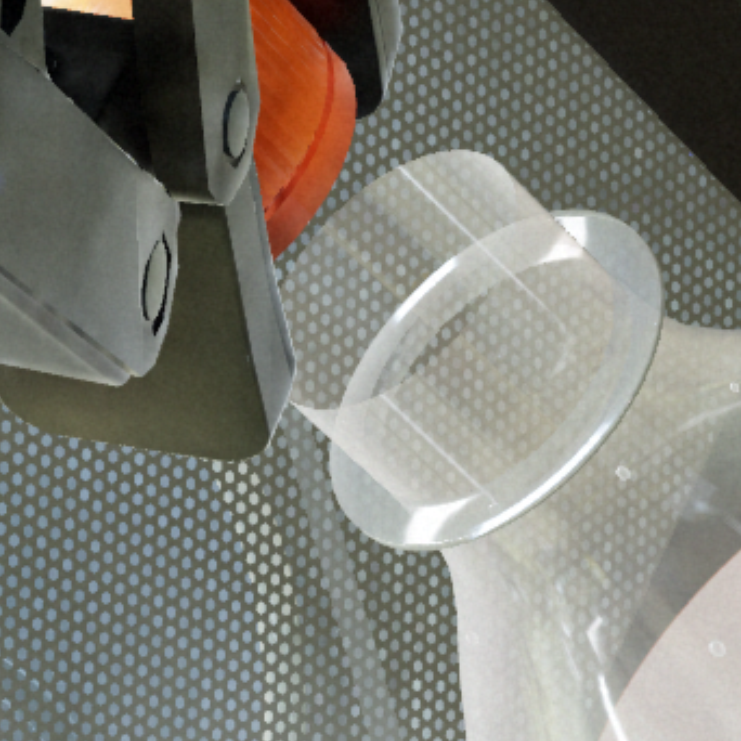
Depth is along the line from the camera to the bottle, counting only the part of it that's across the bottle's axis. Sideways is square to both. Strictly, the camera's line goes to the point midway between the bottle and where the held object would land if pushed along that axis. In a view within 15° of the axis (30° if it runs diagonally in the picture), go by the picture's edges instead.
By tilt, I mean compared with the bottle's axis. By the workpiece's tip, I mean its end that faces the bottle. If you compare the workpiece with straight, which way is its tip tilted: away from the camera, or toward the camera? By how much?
Away from the camera, 2 degrees

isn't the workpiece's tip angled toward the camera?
no

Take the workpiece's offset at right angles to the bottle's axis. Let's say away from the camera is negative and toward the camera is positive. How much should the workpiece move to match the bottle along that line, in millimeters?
-4.2 mm

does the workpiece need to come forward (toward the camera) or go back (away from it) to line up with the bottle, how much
back, 4.2 mm

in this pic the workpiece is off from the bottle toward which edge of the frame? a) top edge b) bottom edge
b

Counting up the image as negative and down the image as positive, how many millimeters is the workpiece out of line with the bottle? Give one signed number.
+5.1 mm

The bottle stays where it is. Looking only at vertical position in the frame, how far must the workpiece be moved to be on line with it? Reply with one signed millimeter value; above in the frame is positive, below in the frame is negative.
+5.1 mm

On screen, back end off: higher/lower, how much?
Higher, 3°

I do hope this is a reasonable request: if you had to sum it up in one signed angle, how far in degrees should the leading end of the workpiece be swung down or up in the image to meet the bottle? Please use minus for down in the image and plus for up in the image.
+3°
